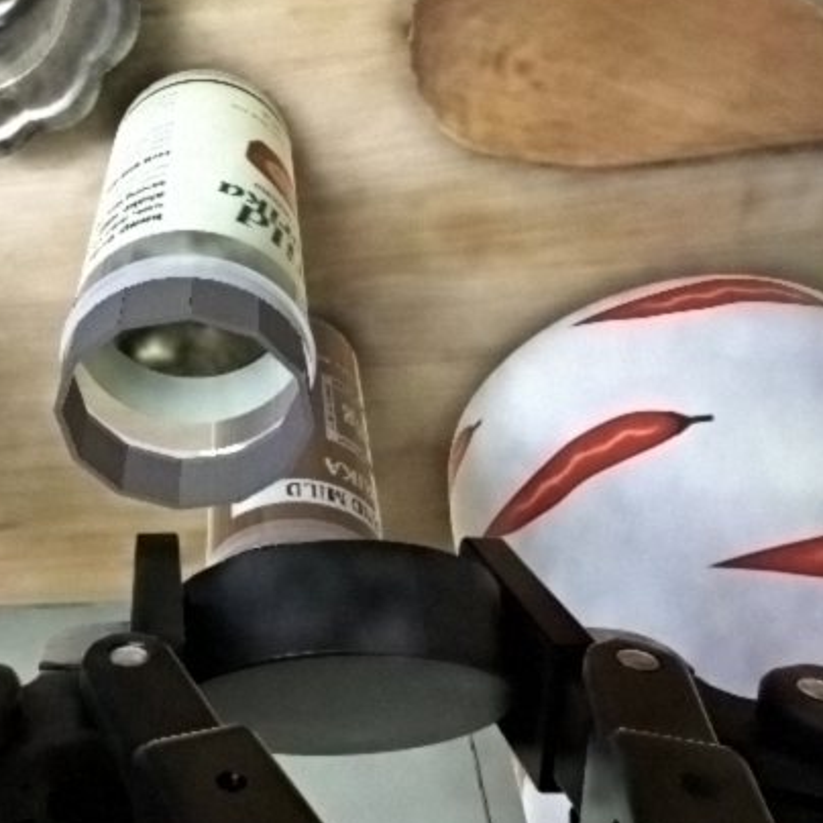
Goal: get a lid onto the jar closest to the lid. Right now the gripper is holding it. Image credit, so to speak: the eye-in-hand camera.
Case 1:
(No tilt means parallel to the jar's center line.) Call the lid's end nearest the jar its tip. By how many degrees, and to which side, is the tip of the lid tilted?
2° to the left
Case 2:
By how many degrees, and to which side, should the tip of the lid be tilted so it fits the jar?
2° to the right
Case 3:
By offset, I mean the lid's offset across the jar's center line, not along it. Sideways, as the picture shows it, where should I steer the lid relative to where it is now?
Further left
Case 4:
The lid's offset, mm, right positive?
23.3 mm
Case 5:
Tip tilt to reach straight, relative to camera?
17° away from the camera.
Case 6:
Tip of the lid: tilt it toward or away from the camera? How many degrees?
Away, 17°
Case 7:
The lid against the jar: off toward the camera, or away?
away
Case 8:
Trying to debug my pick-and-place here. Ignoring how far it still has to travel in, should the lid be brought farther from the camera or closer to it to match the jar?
Closer
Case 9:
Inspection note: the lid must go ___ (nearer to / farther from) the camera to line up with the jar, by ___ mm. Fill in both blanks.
Nearer to, 15.0 mm
